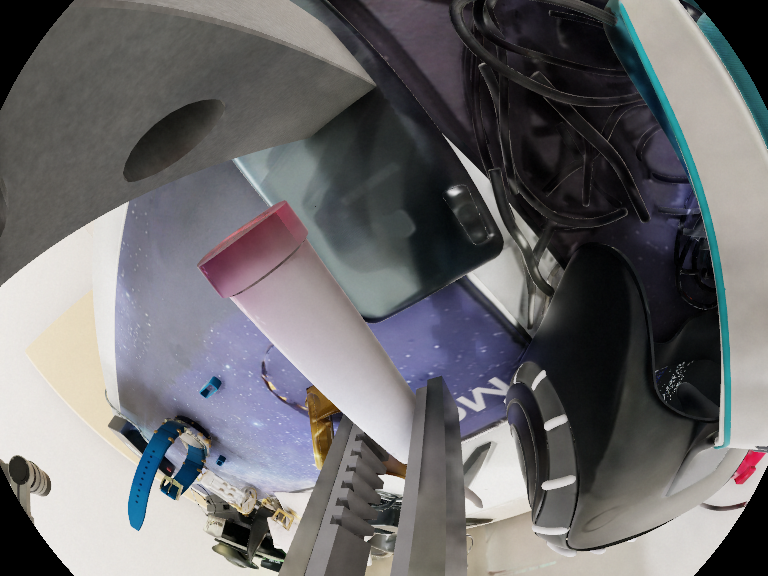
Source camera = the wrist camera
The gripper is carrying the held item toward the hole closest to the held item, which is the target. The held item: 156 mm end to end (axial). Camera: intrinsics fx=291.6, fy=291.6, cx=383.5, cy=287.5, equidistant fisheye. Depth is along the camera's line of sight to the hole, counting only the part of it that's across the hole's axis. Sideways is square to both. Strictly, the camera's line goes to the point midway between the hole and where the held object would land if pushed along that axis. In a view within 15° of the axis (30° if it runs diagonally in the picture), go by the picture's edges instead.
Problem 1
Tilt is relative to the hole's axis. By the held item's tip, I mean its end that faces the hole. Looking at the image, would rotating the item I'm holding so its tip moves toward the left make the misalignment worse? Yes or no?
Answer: No

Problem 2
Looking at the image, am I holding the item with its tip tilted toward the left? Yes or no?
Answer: No

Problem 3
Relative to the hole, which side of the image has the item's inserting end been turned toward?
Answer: Right

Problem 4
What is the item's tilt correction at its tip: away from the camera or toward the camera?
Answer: The tip needs 7° away from the camera.

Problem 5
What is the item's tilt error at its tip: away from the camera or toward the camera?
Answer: The tip is off by 7° toward the camera.

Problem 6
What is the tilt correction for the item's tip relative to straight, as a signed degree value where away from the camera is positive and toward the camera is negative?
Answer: +7°

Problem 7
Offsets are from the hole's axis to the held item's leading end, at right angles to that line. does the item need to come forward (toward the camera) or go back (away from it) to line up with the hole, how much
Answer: forward, 2.7 mm

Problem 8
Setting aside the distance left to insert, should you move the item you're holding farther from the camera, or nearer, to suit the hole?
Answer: Nearer

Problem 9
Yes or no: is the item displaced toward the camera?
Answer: No
